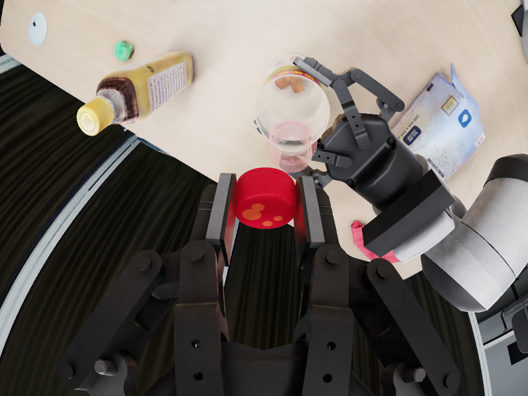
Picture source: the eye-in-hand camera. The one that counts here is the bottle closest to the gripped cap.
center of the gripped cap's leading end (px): (265, 188)
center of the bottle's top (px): (290, 155)
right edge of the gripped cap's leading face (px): (294, 188)
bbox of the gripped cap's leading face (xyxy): [235, 167, 295, 205]
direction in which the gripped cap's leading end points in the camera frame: [0.01, -0.79, 0.62]
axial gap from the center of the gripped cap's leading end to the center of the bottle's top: 28 mm
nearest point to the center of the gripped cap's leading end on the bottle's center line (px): (290, 185)
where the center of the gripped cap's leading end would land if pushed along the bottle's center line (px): (269, 158)

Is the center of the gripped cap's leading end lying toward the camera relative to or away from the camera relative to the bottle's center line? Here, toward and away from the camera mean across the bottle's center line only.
away

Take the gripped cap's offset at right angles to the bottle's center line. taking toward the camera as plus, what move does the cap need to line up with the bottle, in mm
+3 mm

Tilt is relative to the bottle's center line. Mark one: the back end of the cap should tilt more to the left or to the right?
left

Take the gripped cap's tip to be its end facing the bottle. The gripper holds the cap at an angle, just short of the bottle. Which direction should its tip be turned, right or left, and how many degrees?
Right, 5 degrees

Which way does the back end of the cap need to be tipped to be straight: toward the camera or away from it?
The back end needs to be tipped toward the camera.

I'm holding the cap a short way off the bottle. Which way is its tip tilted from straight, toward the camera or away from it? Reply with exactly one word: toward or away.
toward
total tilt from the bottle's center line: 12°
